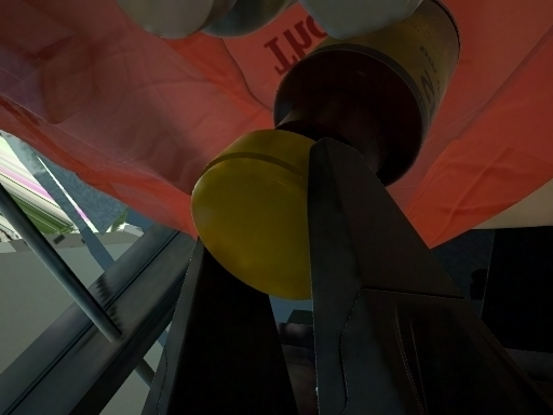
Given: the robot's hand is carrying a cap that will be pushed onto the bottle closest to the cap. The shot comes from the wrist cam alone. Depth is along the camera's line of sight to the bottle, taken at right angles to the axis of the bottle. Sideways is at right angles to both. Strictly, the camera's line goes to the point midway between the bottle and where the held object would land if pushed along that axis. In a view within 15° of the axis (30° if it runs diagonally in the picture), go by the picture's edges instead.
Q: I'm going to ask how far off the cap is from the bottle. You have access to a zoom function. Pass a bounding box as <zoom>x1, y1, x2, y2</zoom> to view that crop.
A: <zoom>110, 30, 420, 340</zoom>
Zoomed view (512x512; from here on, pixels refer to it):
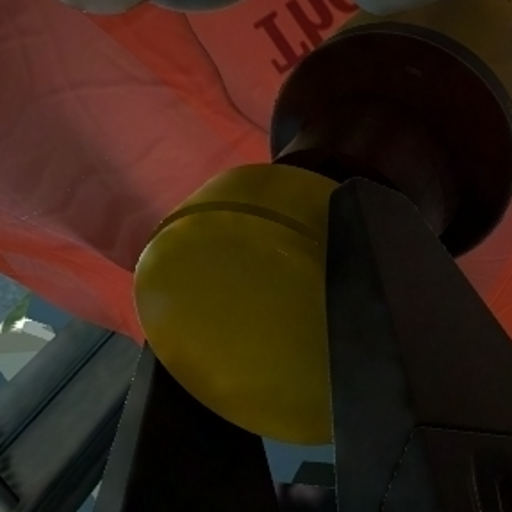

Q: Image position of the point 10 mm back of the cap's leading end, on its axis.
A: (266, 325)

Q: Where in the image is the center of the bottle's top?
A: (331, 233)

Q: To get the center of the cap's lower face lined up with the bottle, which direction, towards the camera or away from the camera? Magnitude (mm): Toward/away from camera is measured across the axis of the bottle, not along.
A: 3.4 mm away

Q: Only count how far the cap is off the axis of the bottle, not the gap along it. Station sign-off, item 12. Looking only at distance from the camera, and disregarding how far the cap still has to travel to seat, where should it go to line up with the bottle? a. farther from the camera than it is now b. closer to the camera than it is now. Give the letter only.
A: a

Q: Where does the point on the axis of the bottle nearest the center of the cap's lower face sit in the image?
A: (286, 295)

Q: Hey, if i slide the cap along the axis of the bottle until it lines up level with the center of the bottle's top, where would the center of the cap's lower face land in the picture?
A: (342, 221)

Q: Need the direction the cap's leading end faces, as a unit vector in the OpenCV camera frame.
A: [0.44, -0.60, 0.67]

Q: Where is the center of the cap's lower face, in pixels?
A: (296, 283)

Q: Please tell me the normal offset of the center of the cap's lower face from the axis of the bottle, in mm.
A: 3.4
